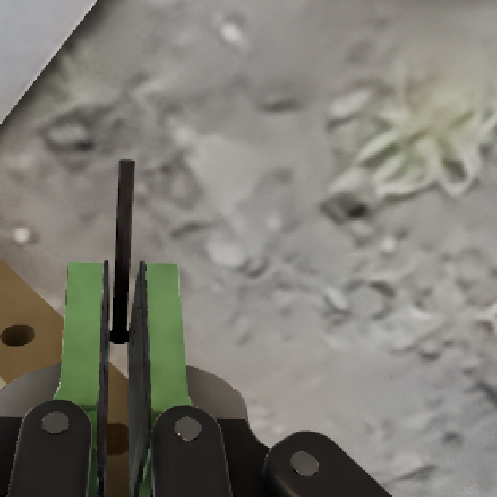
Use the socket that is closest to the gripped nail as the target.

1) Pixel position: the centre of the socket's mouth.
[113, 438]

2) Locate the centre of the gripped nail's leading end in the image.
[119, 338]

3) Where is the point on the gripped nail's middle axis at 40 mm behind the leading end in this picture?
[126, 169]

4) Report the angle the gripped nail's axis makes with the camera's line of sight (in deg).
61°

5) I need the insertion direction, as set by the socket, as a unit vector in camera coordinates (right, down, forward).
[0.02, 0.88, 0.47]

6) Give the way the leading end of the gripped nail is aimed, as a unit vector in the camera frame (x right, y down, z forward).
[-0.05, 0.95, 0.31]

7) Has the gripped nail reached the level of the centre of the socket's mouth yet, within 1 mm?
No

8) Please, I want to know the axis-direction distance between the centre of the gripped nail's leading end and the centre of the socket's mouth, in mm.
31.0 mm

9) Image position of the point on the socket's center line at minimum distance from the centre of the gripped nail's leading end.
[108, 339]

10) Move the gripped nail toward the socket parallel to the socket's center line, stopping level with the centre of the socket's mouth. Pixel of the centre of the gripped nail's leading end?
[123, 437]

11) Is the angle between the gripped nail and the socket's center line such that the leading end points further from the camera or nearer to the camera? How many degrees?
Nearer, 9°

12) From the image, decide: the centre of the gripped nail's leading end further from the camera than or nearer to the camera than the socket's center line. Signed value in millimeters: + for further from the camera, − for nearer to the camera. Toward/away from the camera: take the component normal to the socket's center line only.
0.0

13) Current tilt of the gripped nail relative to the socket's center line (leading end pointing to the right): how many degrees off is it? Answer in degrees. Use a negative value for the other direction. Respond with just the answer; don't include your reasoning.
-4

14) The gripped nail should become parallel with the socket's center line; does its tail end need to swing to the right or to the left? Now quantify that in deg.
Left, 4°
